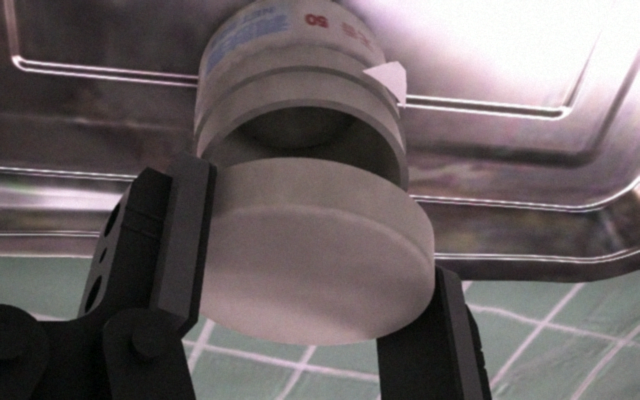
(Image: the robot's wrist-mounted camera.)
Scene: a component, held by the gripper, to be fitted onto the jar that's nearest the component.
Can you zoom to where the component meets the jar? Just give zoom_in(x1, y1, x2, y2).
zoom_in(60, 40, 420, 400)
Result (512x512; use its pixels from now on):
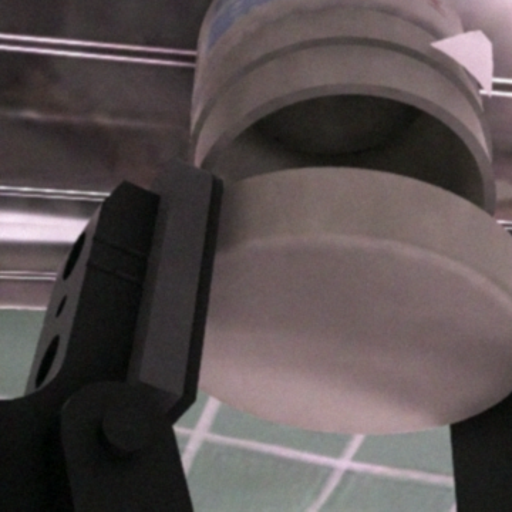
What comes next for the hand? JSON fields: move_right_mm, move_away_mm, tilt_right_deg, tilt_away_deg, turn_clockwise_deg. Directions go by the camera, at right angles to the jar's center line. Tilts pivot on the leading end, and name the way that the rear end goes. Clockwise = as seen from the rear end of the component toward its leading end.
{"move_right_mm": 0.4, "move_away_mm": -5.2, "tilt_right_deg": 9, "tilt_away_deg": -12, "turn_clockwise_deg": 0}
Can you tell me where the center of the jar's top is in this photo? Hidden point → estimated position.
(345, 211)
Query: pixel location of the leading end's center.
(348, 283)
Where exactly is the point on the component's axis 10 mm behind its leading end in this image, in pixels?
(342, 342)
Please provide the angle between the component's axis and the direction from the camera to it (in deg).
56
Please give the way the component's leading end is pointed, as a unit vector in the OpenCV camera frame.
[0.07, -0.80, 0.60]
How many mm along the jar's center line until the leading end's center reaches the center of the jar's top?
10.3 mm
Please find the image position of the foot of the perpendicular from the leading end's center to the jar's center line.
(349, 257)
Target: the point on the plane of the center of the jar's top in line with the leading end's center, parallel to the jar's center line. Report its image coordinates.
(344, 237)
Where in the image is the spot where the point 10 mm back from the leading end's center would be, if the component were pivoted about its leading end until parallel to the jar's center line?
(352, 333)
